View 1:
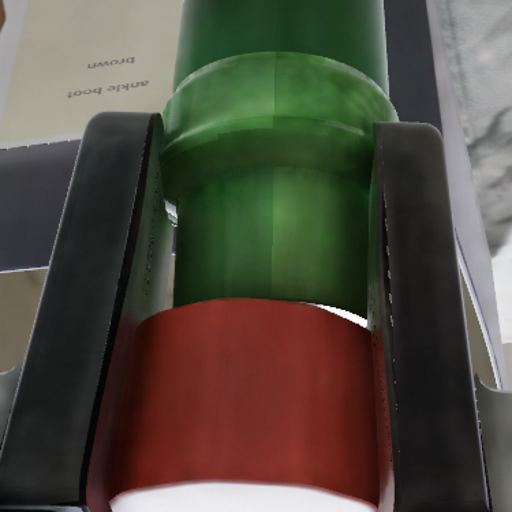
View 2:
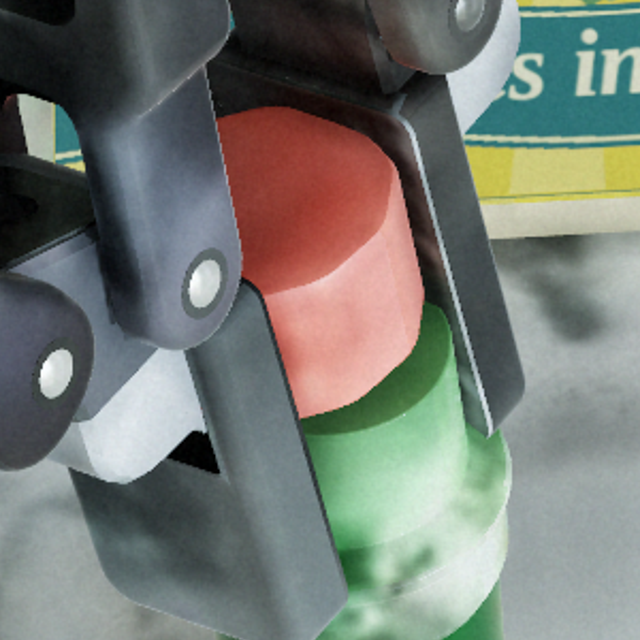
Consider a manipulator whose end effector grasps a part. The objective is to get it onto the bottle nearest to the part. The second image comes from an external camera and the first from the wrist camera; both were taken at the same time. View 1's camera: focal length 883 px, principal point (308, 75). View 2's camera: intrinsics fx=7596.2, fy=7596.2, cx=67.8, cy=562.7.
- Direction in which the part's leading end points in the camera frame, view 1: [0.01, -0.76, 0.65]
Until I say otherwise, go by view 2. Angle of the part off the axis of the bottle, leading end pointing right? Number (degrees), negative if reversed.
5
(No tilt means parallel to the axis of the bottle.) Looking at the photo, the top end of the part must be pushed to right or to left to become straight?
right
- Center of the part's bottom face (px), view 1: (254, 352)
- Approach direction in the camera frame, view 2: [0.10, 0.67, 0.73]
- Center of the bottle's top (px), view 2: (328, 347)
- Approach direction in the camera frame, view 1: [0.00, -0.82, 0.57]
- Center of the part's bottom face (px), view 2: (283, 327)
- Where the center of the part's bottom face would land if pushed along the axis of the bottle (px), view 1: (255, 327)
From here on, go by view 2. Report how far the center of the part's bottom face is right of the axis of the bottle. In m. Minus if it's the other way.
-0.0036
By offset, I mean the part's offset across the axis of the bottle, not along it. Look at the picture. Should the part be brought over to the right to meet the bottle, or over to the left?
right
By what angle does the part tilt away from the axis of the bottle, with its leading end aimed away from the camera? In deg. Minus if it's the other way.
-3
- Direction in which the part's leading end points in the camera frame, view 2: [0.18, 0.70, 0.69]
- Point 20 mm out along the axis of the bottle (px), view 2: (310, 175)
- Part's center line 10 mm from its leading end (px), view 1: (248, 466)
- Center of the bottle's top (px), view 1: (275, 337)
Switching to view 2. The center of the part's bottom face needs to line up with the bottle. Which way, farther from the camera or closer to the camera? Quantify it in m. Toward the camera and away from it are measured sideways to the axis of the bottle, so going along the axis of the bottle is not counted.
Closer, 0.0005 m
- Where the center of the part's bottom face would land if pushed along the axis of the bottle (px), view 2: (285, 348)
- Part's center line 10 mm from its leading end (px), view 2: (263, 239)
